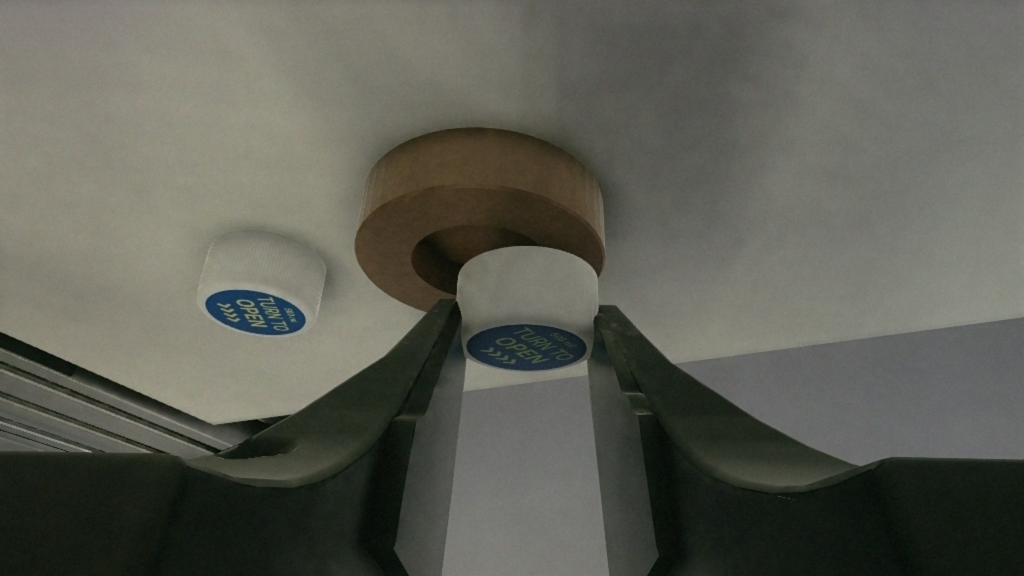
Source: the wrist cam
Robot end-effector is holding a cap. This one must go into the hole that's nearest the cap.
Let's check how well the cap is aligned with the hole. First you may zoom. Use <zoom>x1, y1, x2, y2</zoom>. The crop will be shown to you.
<zoom>300, 60, 680, 440</zoom>
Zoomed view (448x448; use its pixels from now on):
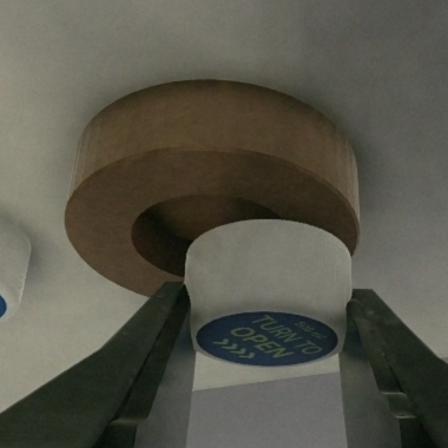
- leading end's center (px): (268, 261)
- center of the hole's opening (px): (212, 241)
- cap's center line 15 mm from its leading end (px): (267, 336)
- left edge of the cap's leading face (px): (186, 258)
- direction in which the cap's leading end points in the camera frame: [0.03, -0.89, 0.46]
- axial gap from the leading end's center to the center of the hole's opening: 5.8 mm
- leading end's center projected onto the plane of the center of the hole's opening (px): (268, 234)
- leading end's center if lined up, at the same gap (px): (210, 268)

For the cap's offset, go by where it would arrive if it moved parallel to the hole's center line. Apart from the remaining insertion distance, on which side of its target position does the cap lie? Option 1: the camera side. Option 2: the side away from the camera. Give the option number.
1

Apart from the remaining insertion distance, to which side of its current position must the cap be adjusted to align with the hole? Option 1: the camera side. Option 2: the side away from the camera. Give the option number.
2

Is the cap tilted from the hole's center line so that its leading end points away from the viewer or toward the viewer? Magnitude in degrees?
toward, 3°

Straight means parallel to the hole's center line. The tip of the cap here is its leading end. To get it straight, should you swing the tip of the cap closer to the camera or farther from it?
farther
